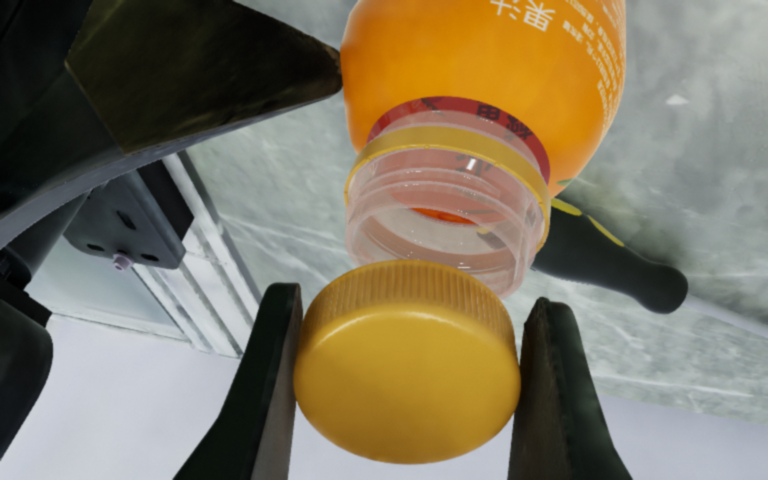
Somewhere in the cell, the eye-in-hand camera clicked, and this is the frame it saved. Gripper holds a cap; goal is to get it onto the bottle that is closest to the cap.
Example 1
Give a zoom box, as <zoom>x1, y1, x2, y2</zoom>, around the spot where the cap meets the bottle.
<zoom>140, 60, 550, 470</zoom>
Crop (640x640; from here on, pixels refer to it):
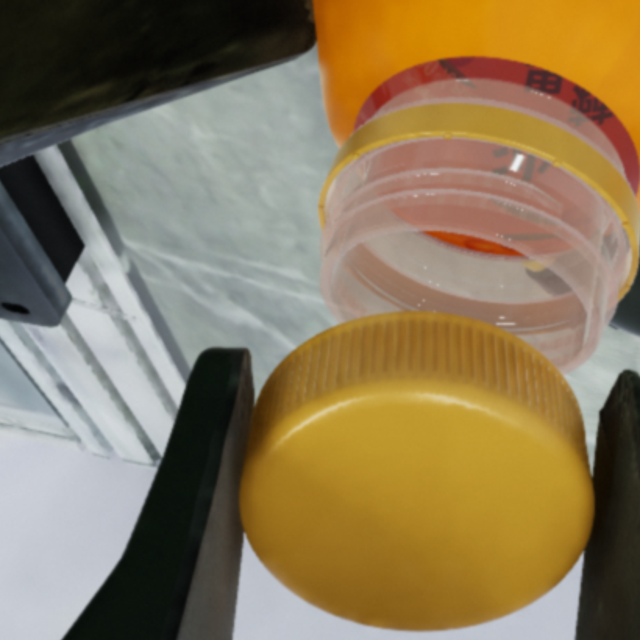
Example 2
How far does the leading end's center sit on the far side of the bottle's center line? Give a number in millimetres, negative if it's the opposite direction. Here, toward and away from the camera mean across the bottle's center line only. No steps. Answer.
10.8
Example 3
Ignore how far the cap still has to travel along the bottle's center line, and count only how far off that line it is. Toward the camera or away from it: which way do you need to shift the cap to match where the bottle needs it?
Toward
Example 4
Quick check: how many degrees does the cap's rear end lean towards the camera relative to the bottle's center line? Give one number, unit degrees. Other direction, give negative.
23
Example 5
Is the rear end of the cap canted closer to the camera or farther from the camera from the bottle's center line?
Closer
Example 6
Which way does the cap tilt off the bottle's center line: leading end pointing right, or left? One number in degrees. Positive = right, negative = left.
-9
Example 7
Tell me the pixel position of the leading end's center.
[416, 444]
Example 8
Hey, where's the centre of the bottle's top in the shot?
[456, 314]
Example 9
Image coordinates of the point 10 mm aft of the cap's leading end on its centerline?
[415, 506]
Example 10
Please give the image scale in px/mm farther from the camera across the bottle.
4.5
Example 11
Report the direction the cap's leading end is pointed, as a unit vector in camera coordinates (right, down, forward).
[0.04, -0.56, 0.83]
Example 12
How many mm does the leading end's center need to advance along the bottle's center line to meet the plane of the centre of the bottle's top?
12.8 mm
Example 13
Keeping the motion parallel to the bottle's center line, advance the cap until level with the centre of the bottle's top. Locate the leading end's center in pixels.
[438, 356]
